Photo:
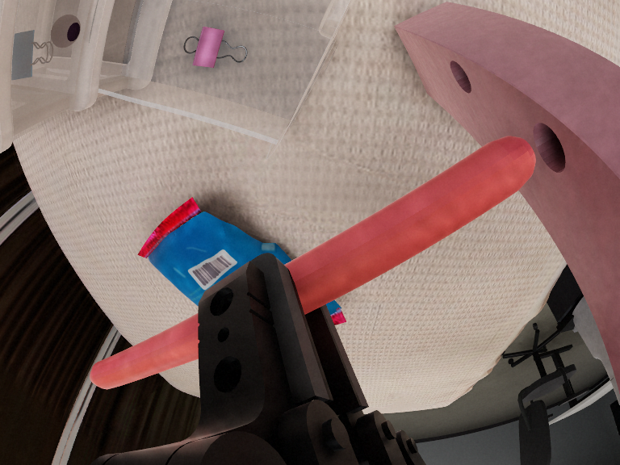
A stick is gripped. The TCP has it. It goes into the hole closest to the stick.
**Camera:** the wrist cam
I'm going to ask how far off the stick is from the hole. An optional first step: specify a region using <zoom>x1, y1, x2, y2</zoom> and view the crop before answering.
<zoom>370, 0, 620, 250</zoom>
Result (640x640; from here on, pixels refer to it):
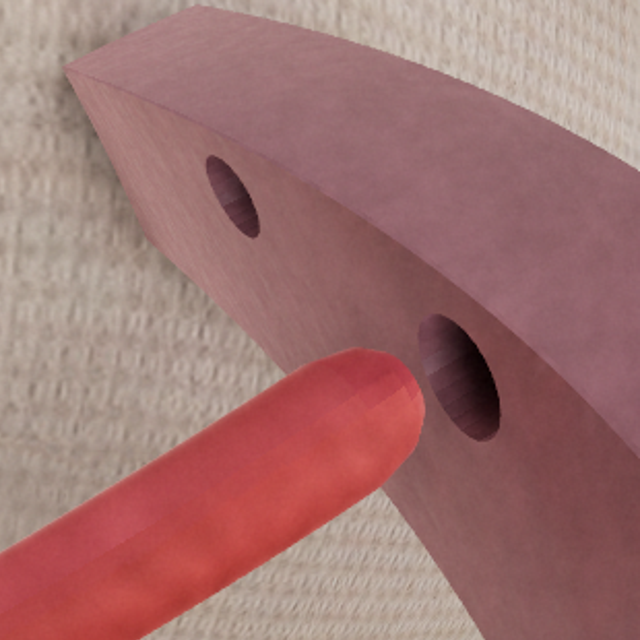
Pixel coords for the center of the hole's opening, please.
x=458, y=378
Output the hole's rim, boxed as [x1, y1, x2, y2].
[417, 313, 500, 441]
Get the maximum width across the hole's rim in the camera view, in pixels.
140 px
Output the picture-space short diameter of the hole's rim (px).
61 px
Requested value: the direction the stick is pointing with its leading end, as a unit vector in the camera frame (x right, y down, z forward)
[0.85, -0.49, -0.20]
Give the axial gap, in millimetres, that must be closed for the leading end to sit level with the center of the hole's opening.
10 mm
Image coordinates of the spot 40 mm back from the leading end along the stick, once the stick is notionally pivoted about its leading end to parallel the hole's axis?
x=86, y=553
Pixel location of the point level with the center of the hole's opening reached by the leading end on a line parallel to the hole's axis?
x=456, y=356
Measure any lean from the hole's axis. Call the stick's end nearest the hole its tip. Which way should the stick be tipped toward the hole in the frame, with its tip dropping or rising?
dropping
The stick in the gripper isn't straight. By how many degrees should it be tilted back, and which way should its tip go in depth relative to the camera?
11.0°, tip toward the camera
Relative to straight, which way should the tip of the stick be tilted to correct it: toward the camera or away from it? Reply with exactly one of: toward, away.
toward
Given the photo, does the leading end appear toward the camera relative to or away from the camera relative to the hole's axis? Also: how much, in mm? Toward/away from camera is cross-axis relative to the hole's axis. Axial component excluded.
toward, 2 mm
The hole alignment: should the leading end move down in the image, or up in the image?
down
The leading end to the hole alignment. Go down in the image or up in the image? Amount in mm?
down, 2 mm
